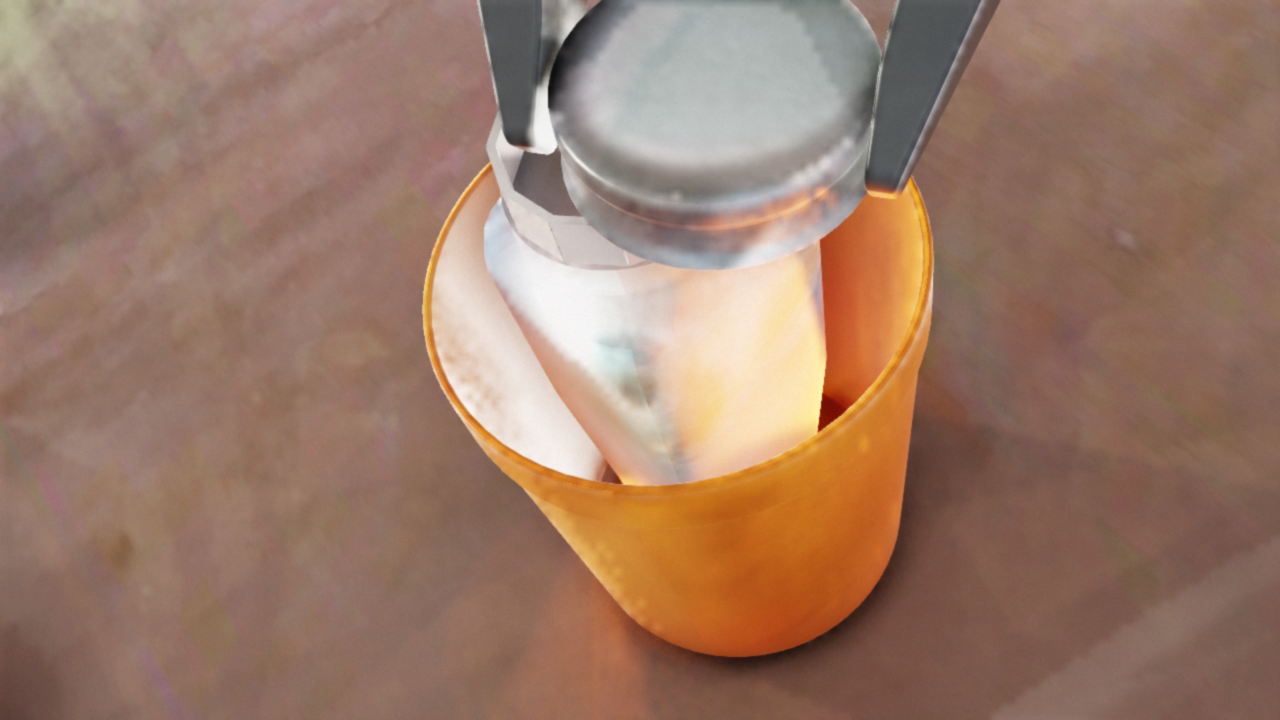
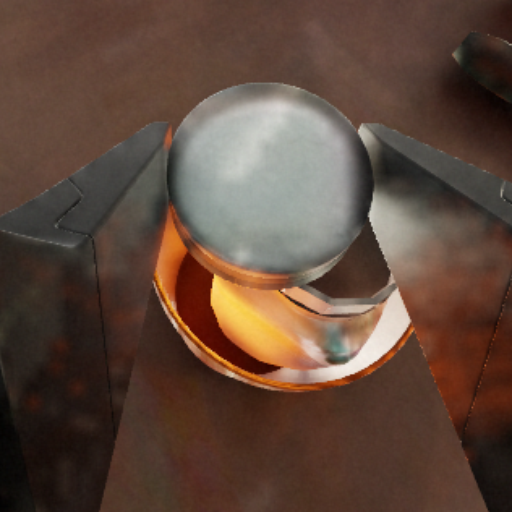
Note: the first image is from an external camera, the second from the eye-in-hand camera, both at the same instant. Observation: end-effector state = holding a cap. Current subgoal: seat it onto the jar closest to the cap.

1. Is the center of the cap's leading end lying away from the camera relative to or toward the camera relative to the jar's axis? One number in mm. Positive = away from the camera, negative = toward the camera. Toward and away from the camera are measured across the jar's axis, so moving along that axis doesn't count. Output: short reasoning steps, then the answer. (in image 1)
Image 1: leading end at (720, 141), jar at (611, 125)
Image 2: leading end at (264, 190), jar at (339, 222)
Let g be the gap along the axis, d the offset away from image 1's camera, and s the offset to the right in image 1
s ≈ 13.6 mm
In image 1 it looks -6.3 mm out along the axis: 0.7 g + 0.72 d - 0.04 s = -6.3
In image 2 it looks -16.2 mm across the axis (right is positive): 0.94 d - 0.35 s = -16.2
Solving: g = 4.3 mm, d = -12.2 mm
Answer: -12.2

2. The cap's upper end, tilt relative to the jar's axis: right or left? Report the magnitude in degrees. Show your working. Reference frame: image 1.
Leading end at (720, 141)
10 mm back along its center line: (714, 88)
If it were straight, that would be at (708, 88)
The difference has a component of 5.3 px right
At about 8.05 px/mm, that's 5.3 / 8.05 = 0.7 mm
Its upper end leans asin(0.7 / 10) = 4° that way, so its leading end points left
Answer: right, 4°

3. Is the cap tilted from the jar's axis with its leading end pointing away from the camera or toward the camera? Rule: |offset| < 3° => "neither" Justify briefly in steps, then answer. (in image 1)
Leading end at (720, 141)
10 mm back along its center line: (714, 88)
If it were straight, that would be at (708, 88)
The difference has a component of 1.2 px toward the camera
At about 5.81 px/mm, that's 1.2 / 5.81 = 0.2 mm
Its upper end leans asin(0.2 / 10) = 1° that way, so its leading end points away from the camera
Answer: neither
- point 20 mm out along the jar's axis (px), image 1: (578, 18)
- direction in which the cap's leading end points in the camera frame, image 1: [0.13, 0.53, 0.84]
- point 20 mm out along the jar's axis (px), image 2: (369, 186)
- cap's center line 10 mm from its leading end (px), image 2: (268, 171)
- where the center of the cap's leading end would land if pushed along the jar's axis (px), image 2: (261, 197)
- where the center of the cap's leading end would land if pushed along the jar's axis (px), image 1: (725, 162)

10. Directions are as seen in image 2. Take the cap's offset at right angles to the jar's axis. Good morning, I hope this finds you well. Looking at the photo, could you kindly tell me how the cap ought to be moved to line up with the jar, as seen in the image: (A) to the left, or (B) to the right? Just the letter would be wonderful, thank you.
B

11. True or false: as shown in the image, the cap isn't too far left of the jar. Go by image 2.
False
